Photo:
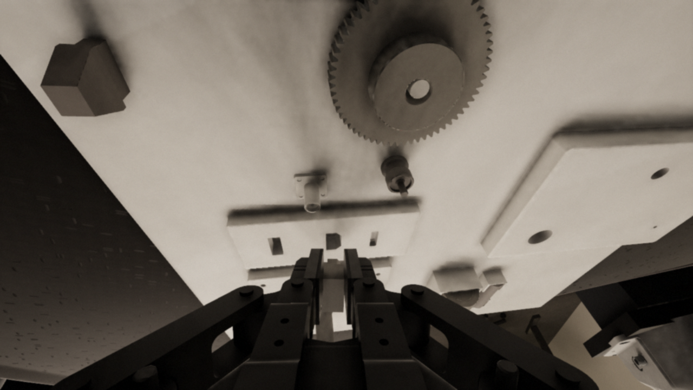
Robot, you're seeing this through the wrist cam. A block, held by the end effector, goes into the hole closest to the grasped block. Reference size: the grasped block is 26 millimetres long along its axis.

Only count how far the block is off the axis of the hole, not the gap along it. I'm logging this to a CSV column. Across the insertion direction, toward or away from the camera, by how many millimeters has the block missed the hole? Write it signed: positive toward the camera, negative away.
-7

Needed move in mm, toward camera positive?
7 mm

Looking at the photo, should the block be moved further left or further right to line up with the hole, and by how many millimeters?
Further right, 2 mm

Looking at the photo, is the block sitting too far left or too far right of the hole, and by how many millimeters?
Too far left, 2 mm

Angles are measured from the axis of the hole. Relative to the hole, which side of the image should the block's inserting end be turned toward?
Left

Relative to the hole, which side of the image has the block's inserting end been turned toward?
Right

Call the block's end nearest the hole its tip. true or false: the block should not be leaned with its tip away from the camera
true
